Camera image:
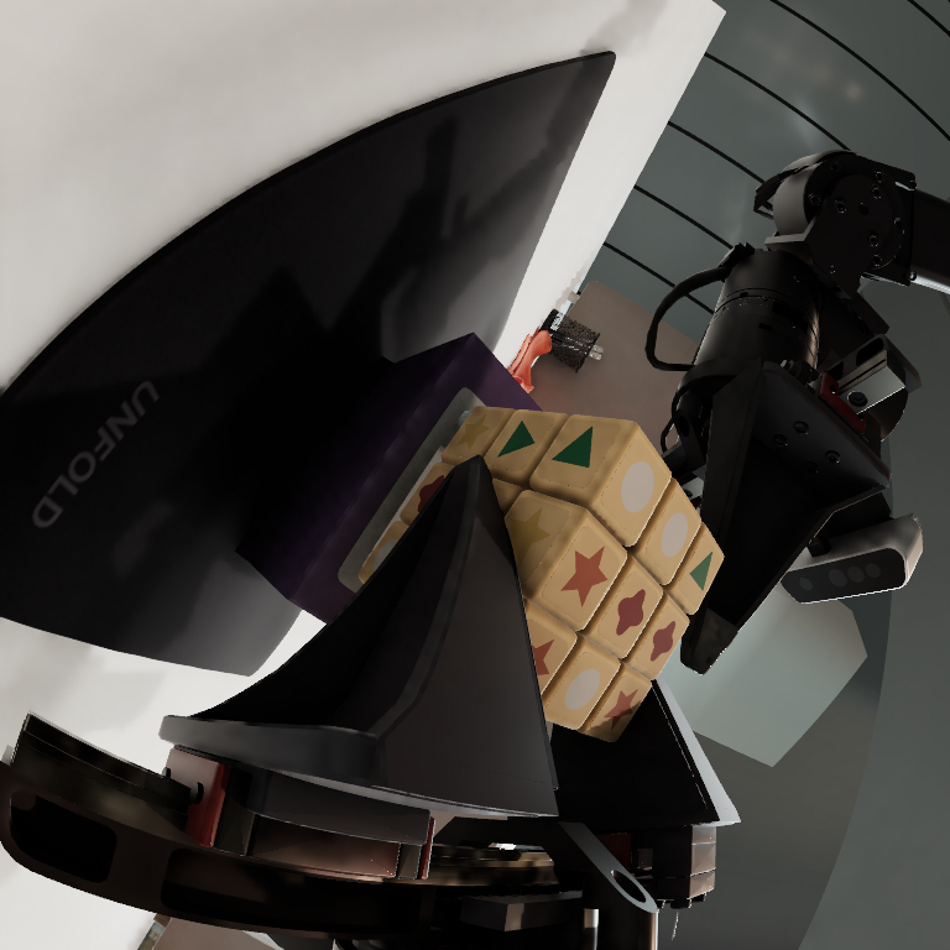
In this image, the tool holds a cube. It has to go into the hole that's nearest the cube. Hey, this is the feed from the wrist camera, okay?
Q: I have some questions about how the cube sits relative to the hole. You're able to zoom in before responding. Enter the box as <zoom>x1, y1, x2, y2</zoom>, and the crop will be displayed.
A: <zoom>190, 290, 780, 880</zoom>
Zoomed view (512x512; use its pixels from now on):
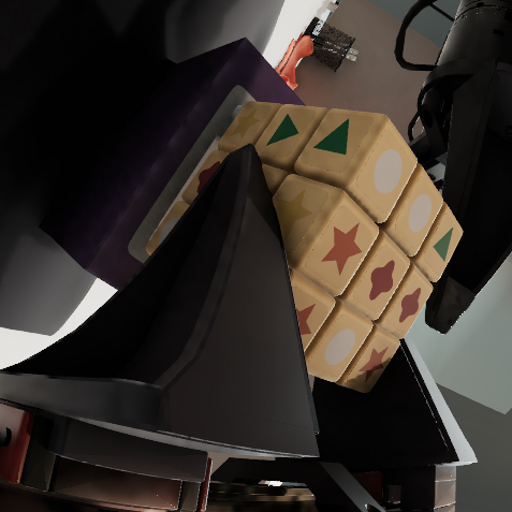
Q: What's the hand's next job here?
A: Swing the cube's tail end 10° toward the top of the picture and 2° to the far side, pivoting on its leading end. Turn it 3° clockwise, as seen from its tail end. Shift the cube 0.5 mm toward the bottom of the picture and 4.8 mm to the far side. Then slide it straight in.
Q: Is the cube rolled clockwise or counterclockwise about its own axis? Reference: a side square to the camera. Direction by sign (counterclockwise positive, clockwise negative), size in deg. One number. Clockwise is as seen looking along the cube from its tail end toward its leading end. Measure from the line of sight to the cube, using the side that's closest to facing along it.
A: -8
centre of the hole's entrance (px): x=251, y=217
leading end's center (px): x=253, y=216
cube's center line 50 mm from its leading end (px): x=359, y=269
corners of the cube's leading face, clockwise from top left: x=246, y=98, x=339, y=191, x=259, y=314, x=141, y=246
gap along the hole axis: 7.1 mm
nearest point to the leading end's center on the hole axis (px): x=263, y=220
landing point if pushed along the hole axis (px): x=241, y=214
